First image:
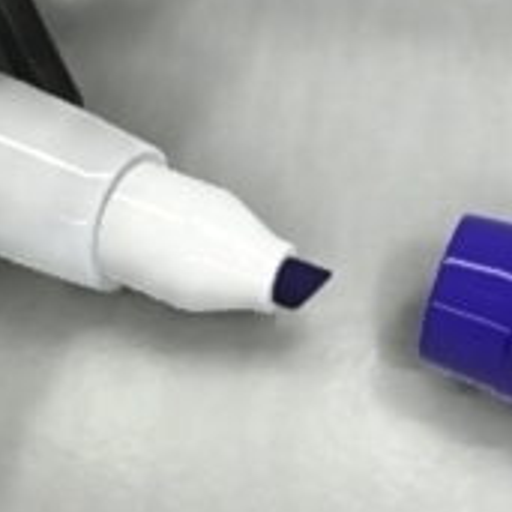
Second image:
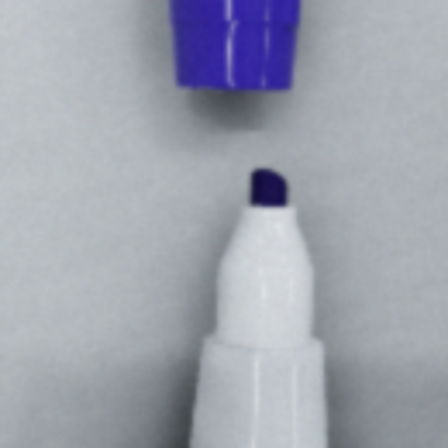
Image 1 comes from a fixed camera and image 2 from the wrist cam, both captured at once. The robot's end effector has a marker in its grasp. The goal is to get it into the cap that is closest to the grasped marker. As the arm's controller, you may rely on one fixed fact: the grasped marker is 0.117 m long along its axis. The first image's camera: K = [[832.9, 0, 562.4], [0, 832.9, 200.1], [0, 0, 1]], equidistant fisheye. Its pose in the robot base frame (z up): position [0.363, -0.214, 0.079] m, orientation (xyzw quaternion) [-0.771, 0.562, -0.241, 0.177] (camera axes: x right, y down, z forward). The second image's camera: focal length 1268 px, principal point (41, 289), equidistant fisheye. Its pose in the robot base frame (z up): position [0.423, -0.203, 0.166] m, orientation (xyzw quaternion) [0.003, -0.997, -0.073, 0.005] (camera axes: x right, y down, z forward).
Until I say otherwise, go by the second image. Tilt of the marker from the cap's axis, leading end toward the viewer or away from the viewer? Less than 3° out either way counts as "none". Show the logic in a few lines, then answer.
If it were straight, the marker would be seen about 93° from end-on
It's seen about 92° from end-on
Its rear end leans 93 - 92 = 1° toward the viewer, so its leading end points away from the viewer
Final answer: none
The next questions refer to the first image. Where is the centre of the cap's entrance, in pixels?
(442, 286)
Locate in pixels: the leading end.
(329, 287)
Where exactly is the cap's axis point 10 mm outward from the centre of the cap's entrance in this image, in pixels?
(343, 252)
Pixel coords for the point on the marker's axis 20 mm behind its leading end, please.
(146, 217)
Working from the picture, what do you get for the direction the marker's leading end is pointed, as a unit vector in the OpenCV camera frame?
[0.95, 0.32, 0.00]
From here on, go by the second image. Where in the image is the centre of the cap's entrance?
(233, 89)
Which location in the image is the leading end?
(266, 168)
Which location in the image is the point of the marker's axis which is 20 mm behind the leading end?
(260, 327)
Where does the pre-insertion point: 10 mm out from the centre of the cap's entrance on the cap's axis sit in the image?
(232, 170)
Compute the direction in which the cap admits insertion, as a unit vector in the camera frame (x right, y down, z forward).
[0.01, -0.99, -0.14]
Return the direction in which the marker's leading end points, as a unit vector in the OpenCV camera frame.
[0.02, -0.99, -0.14]
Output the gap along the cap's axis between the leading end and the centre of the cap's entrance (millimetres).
9.7 mm
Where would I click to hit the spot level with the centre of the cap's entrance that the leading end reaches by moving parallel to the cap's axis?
(267, 90)
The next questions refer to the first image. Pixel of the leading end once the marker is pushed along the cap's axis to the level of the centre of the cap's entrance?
(427, 321)
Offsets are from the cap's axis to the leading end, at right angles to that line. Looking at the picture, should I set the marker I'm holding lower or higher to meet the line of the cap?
higher
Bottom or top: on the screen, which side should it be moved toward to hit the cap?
top
